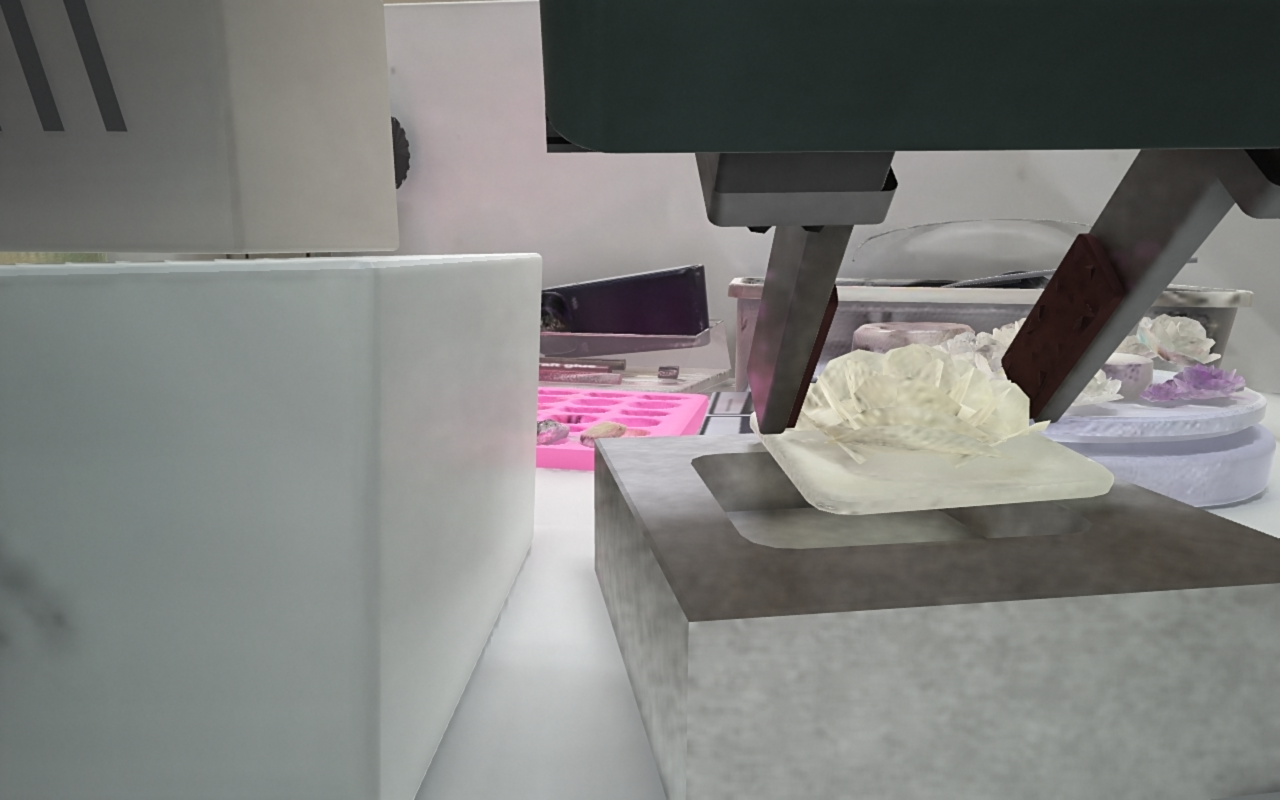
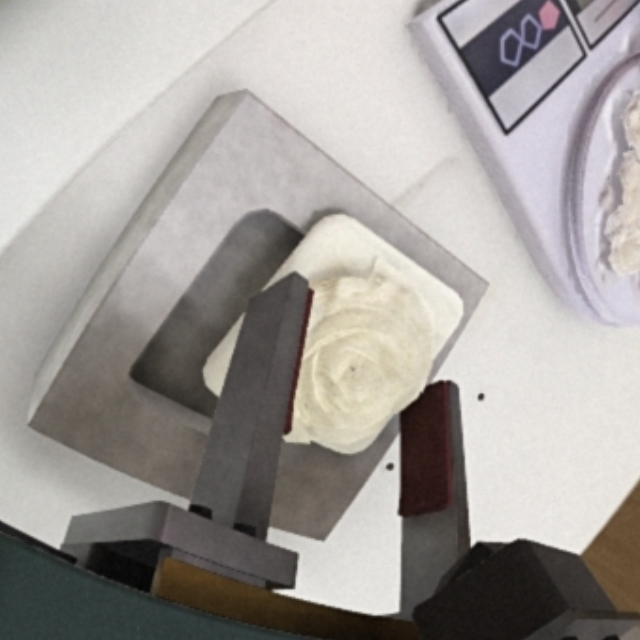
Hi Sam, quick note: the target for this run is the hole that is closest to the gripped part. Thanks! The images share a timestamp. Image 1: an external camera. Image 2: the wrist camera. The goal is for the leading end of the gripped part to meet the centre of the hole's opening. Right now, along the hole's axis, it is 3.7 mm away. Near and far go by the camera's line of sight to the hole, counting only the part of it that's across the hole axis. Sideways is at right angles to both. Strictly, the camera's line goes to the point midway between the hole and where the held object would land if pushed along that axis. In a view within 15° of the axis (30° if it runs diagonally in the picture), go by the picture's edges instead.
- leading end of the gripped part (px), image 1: (904, 453)
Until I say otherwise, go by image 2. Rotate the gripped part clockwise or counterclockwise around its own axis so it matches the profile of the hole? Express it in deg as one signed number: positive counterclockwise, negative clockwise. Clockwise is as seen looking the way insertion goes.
+1
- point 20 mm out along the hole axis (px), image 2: (300, 374)
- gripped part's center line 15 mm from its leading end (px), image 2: (361, 361)
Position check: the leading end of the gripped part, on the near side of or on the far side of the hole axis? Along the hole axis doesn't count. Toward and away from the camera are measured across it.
far side
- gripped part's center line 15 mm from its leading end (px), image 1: (909, 388)
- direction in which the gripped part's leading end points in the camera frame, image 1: [0.01, 0.96, 0.26]
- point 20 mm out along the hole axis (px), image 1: (865, 391)
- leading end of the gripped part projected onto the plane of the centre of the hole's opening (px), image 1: (903, 470)
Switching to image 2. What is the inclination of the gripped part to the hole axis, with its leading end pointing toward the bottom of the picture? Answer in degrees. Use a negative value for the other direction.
-5
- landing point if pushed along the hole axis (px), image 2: (335, 336)
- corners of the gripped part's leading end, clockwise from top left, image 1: (731, 420), (964, 407), (1132, 497), (819, 520)
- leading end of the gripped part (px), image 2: (340, 340)
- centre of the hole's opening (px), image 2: (274, 347)
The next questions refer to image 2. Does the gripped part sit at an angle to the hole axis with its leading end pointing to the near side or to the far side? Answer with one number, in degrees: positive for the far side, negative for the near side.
+1
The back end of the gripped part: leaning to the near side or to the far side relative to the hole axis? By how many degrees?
1° to the near side
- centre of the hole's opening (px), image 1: (860, 487)
